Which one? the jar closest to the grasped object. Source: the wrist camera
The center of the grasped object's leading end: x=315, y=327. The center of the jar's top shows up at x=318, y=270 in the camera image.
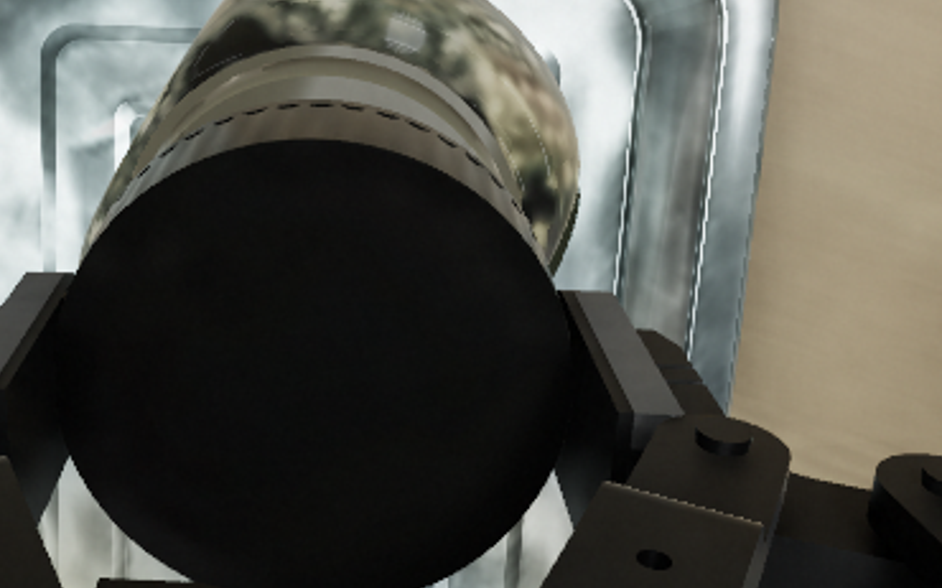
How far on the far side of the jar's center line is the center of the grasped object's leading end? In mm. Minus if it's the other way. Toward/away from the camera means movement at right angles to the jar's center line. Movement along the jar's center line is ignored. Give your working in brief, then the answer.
Leading end at x=315, y=327, jar at x=318, y=270
Gap along the axis ≈ 9.6 mm
Pushed straight on, it lands at x=317, y=307
Its miss has a component of 37.8 px farther from the camera
Scale that way ≈ 6.76 px/mm
Offset = 37.8 / 6.76 = 5.6 mm
Answer: 5.6
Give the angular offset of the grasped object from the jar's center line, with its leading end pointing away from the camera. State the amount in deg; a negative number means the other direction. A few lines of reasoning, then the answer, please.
If it were straight, the grasped object would be seen about 17° from end-on
It's seen about 24° from end-on
Its rear end leans 24 - 17 = 7° farther from the camera, so its leading end points closer to the camera
Answer: -7
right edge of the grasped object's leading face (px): x=550, y=344
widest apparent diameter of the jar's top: 386 px
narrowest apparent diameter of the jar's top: 372 px
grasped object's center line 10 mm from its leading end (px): x=313, y=359
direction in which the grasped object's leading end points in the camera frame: [0.05, -0.33, 0.94]
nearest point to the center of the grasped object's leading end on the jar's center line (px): x=317, y=287
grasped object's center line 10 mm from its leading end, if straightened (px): x=314, y=350
